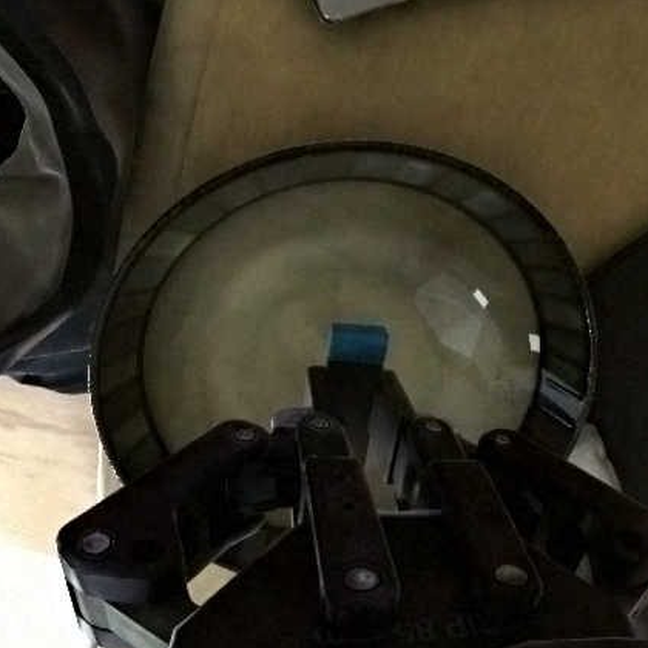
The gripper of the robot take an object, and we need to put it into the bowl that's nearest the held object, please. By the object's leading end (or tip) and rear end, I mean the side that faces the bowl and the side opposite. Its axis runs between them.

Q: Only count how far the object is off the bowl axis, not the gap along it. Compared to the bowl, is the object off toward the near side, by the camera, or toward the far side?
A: Toward the near side, 8.5 mm.

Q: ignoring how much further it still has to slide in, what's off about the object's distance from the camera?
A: it's too close

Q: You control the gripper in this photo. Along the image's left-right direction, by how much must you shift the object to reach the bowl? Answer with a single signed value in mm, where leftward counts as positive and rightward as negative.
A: -2.7 mm
